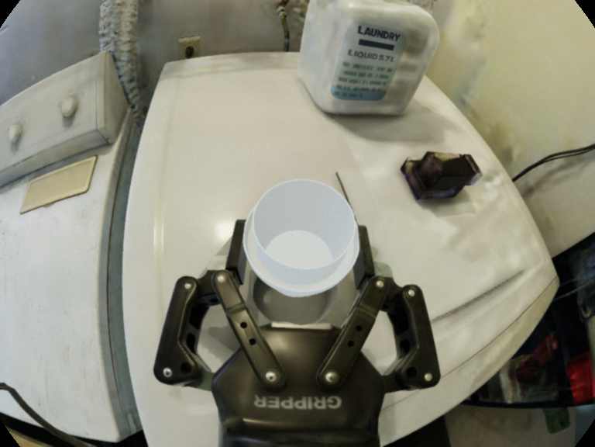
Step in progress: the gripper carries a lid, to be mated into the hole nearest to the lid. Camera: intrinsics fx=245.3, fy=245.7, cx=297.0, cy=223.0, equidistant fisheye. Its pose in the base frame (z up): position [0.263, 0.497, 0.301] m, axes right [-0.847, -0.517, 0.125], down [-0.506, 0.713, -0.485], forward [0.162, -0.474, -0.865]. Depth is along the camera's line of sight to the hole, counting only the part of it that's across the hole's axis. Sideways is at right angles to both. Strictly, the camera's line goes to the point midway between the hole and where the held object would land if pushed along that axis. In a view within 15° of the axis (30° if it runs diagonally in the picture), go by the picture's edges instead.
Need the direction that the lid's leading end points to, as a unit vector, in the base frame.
[-0.06, -0.03, -1.00]
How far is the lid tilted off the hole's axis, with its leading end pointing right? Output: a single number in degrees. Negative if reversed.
4
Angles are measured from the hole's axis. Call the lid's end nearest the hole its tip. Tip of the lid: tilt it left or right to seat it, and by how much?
Left by 4°
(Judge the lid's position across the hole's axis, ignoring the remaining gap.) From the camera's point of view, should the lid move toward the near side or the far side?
Toward the near side.
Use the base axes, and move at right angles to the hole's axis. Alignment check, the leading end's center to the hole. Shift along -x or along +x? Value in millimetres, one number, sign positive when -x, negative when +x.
7.7
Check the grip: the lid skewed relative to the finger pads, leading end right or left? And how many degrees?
0°
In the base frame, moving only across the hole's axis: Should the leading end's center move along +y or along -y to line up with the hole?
+y
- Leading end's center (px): (297, 261)
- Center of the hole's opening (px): (294, 284)
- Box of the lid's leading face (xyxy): [261, 229, 334, 297]
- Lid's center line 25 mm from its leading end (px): (299, 248)
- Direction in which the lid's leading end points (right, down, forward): [-0.06, 0.50, 0.87]
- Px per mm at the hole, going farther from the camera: 1.2
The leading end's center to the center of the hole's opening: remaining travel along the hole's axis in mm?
Can't tell exactly from this far: roughly 0 to 12 mm. A closer look would help.
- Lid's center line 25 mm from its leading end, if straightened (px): (302, 249)
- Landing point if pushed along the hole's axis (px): (297, 262)
